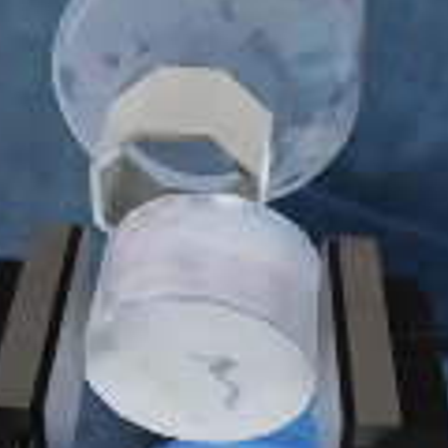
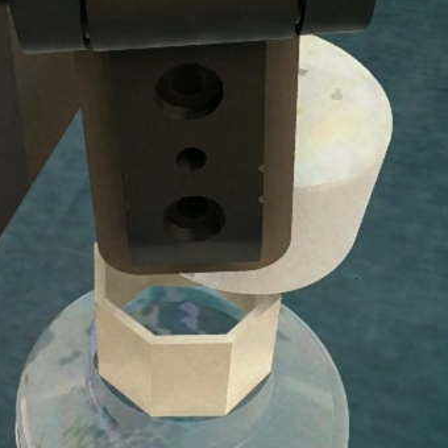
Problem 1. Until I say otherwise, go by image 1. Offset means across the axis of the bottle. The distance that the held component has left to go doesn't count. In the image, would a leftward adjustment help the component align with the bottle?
Yes
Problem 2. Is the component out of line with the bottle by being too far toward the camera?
No
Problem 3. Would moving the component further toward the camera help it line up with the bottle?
Yes
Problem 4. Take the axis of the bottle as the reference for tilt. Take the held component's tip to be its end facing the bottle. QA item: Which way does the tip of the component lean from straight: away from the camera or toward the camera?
The tip leans 6° toward the camera.
